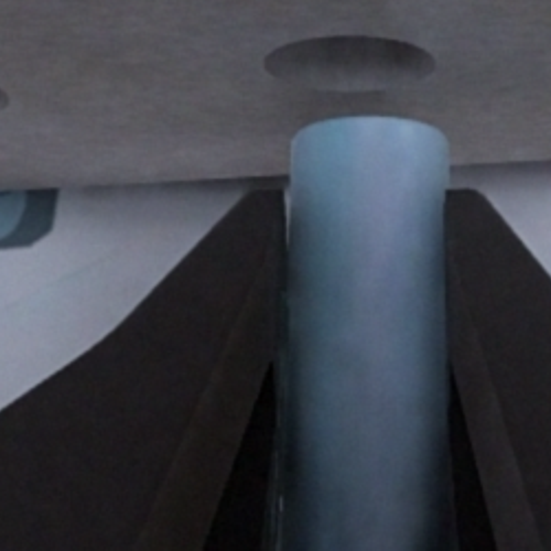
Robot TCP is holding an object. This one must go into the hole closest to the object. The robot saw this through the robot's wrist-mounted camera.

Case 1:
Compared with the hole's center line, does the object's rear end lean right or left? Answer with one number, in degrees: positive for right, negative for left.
-1

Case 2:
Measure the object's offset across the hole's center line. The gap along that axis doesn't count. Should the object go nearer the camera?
Yes

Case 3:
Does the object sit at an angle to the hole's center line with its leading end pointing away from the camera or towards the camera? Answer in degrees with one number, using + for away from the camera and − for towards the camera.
0
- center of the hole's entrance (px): [350, 65]
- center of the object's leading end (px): [370, 138]
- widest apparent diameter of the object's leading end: 156 px
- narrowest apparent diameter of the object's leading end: 44 px
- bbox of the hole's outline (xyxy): [264, 35, 436, 91]
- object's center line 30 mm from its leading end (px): [367, 499]
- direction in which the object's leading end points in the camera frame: [0.00, -0.93, 0.36]
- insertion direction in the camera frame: [-0.01, -0.94, 0.35]
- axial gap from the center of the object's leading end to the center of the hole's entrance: 5.3 mm
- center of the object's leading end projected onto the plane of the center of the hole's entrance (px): [370, 80]
